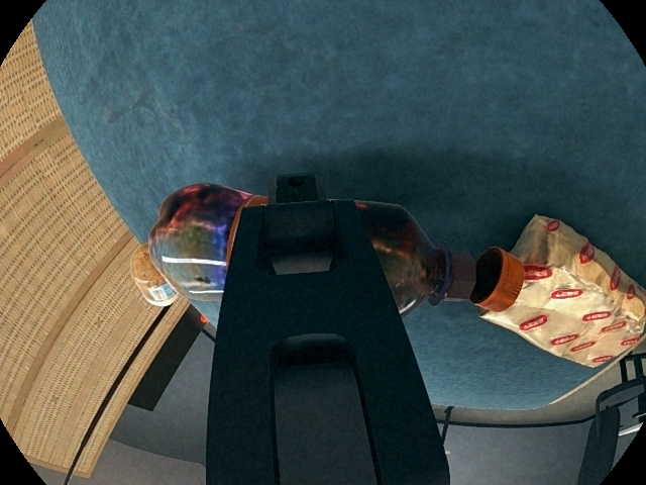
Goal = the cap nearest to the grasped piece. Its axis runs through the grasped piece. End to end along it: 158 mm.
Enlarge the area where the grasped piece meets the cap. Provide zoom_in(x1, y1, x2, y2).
zoom_in(360, 160, 560, 360)
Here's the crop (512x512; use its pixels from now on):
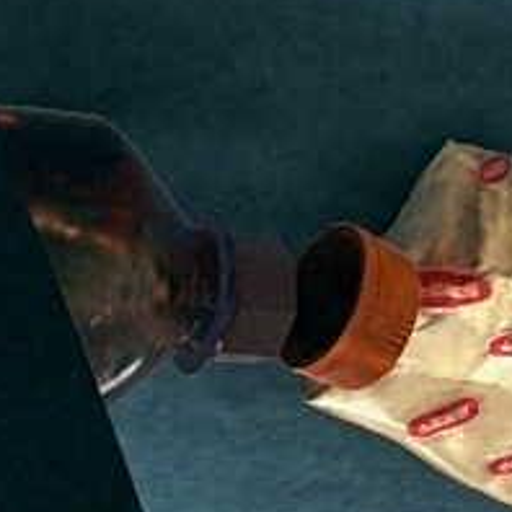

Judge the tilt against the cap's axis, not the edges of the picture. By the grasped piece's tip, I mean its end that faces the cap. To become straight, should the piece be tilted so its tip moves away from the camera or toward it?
It should be tilted so its tip moves toward the camera.

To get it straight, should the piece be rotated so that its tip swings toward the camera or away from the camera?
Toward the camera

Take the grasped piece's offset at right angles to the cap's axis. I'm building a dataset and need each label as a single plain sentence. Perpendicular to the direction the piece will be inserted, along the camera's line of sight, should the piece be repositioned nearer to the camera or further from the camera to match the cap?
It should be repositioned nearer to the camera.

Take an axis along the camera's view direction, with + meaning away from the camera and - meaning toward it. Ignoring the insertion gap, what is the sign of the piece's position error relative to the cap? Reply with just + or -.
+

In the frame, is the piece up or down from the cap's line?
It's down from the line in the frame.
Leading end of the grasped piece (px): (267,301)
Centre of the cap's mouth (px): (317,294)
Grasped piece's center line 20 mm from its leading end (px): (176,290)
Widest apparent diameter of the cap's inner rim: 137 px
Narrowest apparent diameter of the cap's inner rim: 65 px
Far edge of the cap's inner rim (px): (289,283)
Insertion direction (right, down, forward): [0.92, 0.38, -0.11]
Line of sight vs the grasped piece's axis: 62°
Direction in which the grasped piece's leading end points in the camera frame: [0.99, 0.13, -0.09]
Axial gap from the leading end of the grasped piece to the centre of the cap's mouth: 8 mm
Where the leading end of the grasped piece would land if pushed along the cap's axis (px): (299,315)
